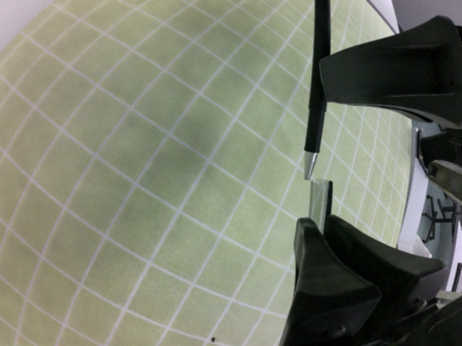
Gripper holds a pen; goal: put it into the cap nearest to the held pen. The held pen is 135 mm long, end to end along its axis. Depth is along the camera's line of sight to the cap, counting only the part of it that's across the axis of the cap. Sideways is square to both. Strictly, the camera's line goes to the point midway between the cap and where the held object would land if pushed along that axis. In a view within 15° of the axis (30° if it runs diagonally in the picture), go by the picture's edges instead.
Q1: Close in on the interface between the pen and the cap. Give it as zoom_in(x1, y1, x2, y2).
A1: zoom_in(250, 120, 350, 220)
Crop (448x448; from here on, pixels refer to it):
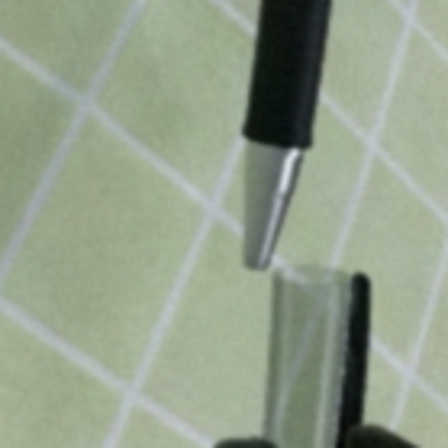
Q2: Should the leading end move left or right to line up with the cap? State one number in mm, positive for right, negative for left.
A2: +7.0
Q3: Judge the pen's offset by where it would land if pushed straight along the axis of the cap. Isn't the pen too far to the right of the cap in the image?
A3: No
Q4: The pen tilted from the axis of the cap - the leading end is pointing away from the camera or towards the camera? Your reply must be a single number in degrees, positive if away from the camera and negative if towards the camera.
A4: +2.9
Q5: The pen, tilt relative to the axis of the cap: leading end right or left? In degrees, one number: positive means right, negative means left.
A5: -8.1
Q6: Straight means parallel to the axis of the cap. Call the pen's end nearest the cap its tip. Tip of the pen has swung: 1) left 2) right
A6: 1
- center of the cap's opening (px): (311, 274)
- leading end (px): (254, 267)
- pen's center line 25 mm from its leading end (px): (288, 59)
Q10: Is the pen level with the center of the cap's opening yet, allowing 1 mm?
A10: yes
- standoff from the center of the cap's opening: 0.7 mm
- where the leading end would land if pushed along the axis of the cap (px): (254, 273)
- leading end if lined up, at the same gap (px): (311, 268)
